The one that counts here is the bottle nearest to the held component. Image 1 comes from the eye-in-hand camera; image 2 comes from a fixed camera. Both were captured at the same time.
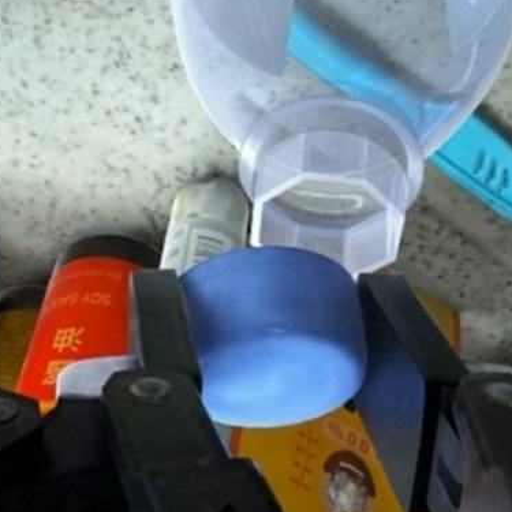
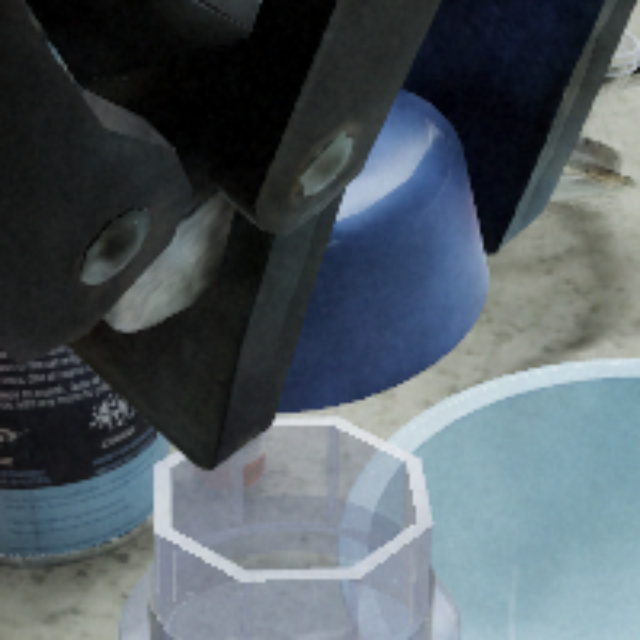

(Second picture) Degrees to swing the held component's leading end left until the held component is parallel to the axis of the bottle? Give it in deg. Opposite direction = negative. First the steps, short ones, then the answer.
Leading end at (317, 305)
10 mm back along its center line: (292, 211)
If it were straight, that would be at (318, 206)
The difference has a component of 25.6 px left
At about 11.45 px/mm, that's 25.6 / 11.45 = 2.2 mm
Its rear end leans asin(2.2 / 10) = 13° that way, so its leading end points right
Final answer: +13
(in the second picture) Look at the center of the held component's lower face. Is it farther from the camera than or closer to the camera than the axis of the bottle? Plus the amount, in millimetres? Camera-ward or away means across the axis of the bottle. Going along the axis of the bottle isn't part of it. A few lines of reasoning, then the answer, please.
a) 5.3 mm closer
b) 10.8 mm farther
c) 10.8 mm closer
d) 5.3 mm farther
The second picture: leading end at (317, 305), bottle at (292, 494)
The first picture: leading end at (259, 303), bottle at (325, 230)
Let g be the gap along the axis, d the offset away from the second picture's camera, and s the offset to the right in the second picture
s ≈ 2.1 mm
In the second picture it looks 17.3 mm out along the axis: 0.8 g + 0.59 d = 17.3
In the first picture it looks -9.9 mm across the axis (right is positive): -0.8 d - 0.6 s = -9.9
Solving: g = 13.7 mm, d = 10.8 mm
Final answer: b
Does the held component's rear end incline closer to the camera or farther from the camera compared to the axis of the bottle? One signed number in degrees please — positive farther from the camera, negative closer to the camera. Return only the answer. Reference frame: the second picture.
-4
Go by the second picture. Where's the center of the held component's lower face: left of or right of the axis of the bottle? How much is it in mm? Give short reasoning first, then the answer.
Leading end at (317, 305), bottle at (292, 494)
Gap along the axis ≈ 13.5 mm
Pushed straight on, it lands at (315, 428)
Its miss has a component of 22.2 px right
Scale that way ≈ 10.67 px/mm
Offset = 22.2 / 10.67 = 2.1 mm
Final answer: Right, 2.1 mm
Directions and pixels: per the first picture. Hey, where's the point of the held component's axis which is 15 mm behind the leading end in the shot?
(269, 382)
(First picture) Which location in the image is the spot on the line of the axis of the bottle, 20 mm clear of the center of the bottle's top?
(319, 318)
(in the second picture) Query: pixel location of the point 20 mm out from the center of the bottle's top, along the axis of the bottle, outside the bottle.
(293, 303)
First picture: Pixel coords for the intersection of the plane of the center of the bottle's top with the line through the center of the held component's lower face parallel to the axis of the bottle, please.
(266, 246)
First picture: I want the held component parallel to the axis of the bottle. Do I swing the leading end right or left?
Right
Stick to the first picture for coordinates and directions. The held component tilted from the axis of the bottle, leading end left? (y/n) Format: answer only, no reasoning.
Yes
